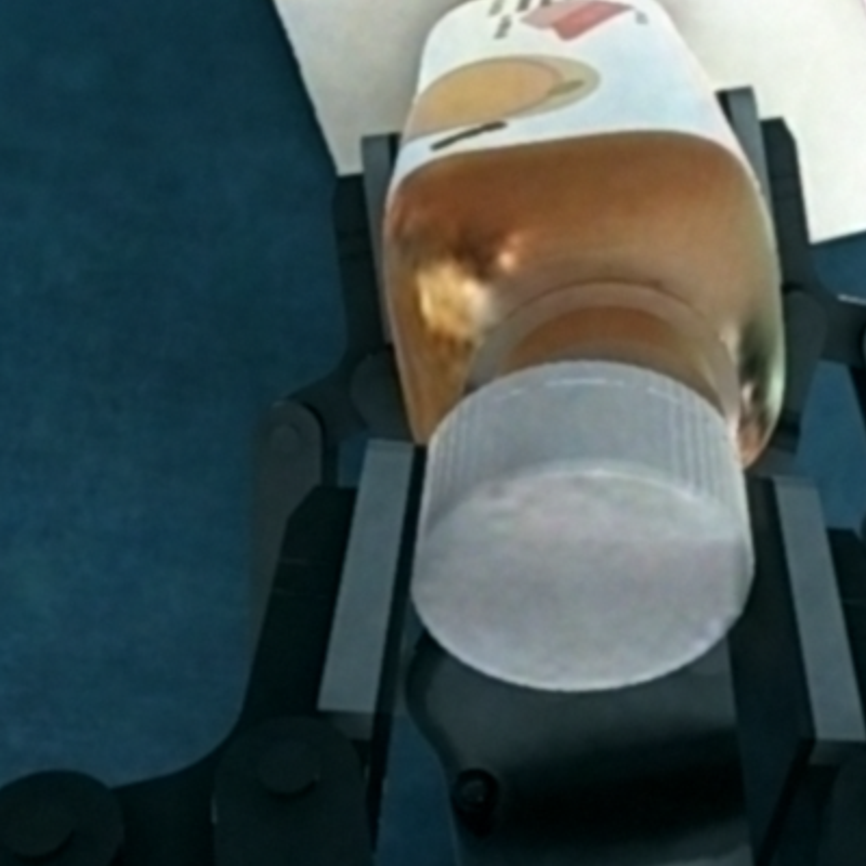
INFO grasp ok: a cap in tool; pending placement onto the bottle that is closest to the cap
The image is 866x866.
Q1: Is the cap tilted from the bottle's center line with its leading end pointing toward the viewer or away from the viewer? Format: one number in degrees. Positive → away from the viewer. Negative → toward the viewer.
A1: -15
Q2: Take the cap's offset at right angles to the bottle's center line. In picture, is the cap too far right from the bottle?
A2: No
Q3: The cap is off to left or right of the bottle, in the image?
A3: Left
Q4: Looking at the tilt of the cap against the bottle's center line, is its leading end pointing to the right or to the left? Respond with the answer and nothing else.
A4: right
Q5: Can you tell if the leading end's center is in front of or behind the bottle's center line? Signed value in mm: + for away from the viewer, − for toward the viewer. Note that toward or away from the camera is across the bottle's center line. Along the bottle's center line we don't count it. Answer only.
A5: -2.6
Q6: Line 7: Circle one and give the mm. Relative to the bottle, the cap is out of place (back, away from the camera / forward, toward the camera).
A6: Forward, toward the camera, 2.6 mm
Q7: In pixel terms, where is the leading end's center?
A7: (583, 478)
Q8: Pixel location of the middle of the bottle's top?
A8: (606, 451)
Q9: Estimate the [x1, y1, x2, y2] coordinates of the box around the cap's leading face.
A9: [423, 359, 741, 582]
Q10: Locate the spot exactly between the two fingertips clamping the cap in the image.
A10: (584, 549)
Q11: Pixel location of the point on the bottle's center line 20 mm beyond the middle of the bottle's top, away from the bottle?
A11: (618, 537)
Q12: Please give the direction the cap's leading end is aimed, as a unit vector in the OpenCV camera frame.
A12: [-0.07, -0.57, 0.82]
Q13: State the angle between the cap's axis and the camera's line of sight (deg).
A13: 47 degrees
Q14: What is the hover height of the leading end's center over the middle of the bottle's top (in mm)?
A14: 10.1 mm
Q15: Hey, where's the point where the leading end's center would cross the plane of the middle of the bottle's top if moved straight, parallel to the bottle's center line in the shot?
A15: (578, 437)
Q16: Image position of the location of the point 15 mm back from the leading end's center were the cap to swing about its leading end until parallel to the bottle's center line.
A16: (591, 547)
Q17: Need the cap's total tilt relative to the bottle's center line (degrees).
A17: 16 degrees
